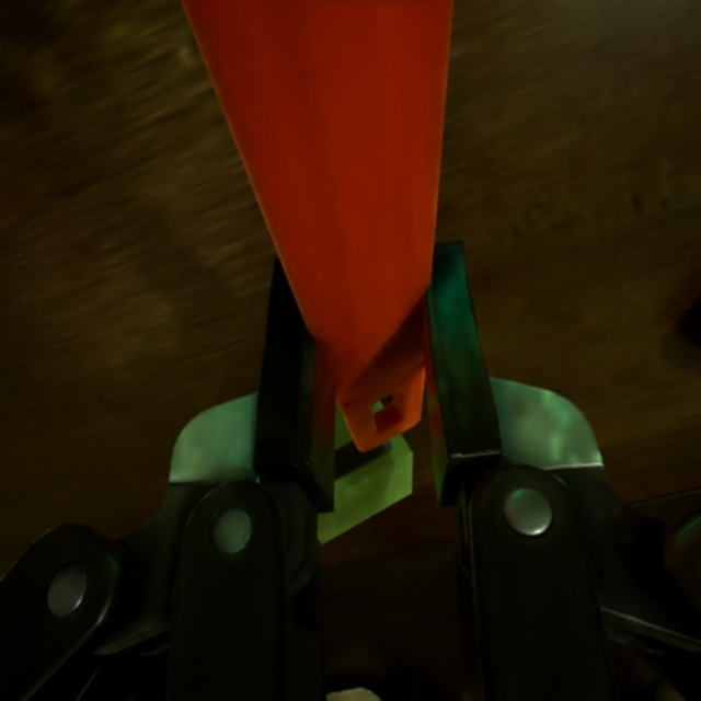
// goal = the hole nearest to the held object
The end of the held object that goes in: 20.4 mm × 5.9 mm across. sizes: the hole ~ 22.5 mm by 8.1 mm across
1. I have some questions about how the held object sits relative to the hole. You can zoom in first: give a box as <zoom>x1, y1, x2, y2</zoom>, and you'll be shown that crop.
<zoom>210, 200, 500, 490</zoom>
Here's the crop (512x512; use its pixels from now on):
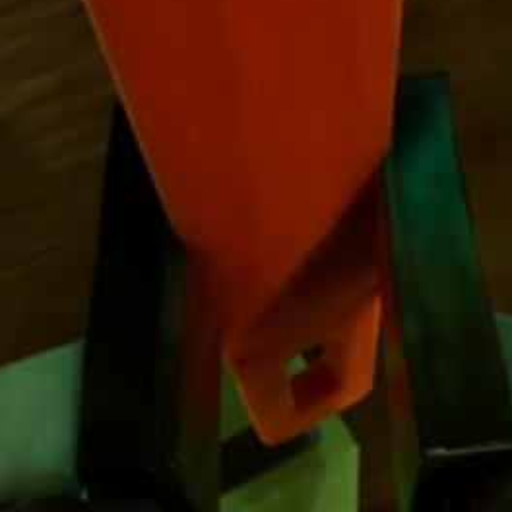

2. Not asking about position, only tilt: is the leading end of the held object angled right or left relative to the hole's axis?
Right

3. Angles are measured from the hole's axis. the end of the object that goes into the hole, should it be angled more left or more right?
left

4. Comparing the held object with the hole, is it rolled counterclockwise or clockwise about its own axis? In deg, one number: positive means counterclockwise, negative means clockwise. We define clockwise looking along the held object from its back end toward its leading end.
-0.7

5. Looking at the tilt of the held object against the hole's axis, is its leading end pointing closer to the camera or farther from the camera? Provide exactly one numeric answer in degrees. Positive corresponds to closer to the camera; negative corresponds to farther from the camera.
-8.5
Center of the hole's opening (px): (249, 453)
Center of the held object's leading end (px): (313, 407)
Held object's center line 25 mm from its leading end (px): (306, 365)
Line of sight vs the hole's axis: 20.3°
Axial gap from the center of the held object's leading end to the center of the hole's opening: 18.8 mm
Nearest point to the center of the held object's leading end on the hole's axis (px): (238, 415)
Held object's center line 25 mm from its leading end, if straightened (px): (306, 340)
